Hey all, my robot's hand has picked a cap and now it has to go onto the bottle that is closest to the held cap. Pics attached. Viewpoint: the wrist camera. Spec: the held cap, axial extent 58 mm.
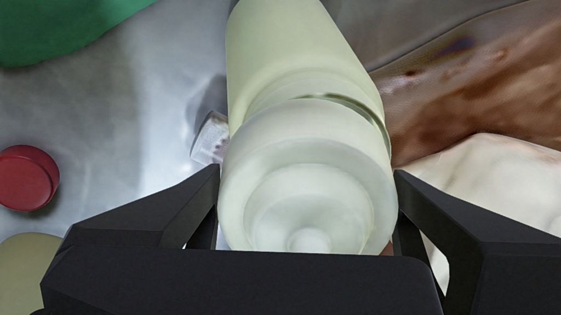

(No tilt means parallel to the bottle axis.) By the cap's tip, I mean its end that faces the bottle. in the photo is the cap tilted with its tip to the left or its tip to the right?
right
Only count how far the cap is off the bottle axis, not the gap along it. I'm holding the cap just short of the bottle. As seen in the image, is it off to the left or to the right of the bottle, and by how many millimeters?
To the left, 5.0 mm
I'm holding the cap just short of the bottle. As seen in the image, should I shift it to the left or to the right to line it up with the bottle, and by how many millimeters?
To the right, 5.0 mm
